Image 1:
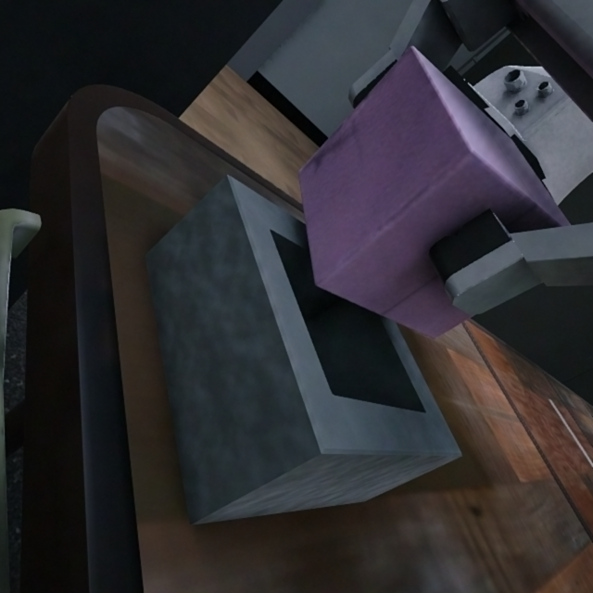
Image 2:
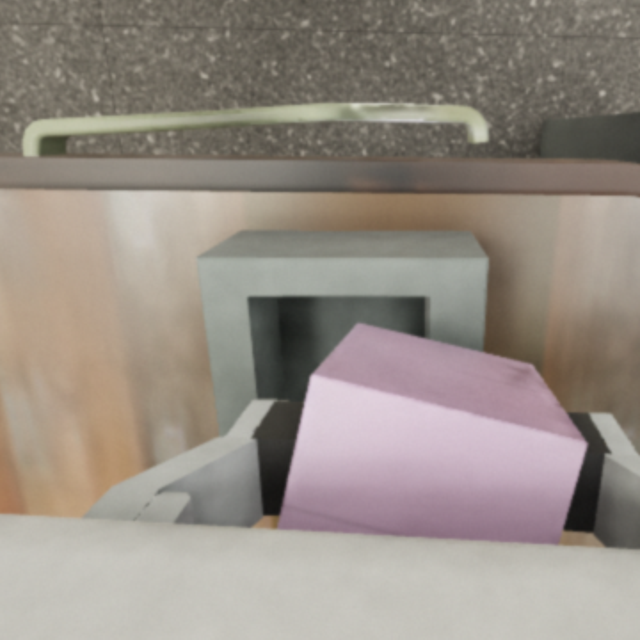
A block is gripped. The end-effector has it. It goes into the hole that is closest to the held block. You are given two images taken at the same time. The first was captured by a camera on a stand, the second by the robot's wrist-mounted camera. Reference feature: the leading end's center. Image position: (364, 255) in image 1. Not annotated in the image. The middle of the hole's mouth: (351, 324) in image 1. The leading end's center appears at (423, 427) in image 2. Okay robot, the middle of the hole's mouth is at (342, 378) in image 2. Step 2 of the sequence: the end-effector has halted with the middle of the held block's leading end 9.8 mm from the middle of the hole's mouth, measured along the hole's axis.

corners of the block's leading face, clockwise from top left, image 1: (296, 172), (398, 233), (434, 340), (313, 286)
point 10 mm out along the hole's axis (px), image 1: (379, 305)
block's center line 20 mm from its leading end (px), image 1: (411, 215)
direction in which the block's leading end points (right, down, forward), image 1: [-0.61, 0.54, 0.58]
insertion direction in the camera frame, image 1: [-0.73, 0.55, 0.40]
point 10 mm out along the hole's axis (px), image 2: (337, 396)
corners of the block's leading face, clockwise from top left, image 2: (357, 321), (533, 364), (488, 530), (319, 488)
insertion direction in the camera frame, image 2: [-0.01, -0.30, 0.95]
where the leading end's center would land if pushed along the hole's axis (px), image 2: (422, 408)
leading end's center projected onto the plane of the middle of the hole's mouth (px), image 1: (340, 272)
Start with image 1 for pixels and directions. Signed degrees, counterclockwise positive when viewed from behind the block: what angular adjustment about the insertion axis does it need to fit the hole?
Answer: +13
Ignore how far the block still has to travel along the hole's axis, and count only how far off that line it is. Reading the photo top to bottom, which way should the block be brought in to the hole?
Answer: Toward the bottom
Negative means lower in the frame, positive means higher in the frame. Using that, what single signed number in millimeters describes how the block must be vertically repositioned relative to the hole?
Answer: -15 mm
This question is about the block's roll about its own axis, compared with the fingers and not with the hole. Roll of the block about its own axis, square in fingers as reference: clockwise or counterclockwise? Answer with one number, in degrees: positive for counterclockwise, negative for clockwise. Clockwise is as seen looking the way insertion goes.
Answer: -12
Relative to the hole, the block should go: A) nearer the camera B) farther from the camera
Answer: A
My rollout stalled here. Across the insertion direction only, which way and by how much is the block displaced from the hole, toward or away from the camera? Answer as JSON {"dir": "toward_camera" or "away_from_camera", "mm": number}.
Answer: {"dir": "away_from_camera", "mm": 21}
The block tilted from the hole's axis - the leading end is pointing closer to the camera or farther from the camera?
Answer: farther
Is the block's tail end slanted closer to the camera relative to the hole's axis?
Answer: yes
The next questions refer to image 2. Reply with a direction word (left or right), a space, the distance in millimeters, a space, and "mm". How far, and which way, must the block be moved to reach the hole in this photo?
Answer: left 24 mm
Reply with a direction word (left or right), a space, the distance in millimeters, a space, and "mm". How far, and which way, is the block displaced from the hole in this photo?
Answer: right 24 mm
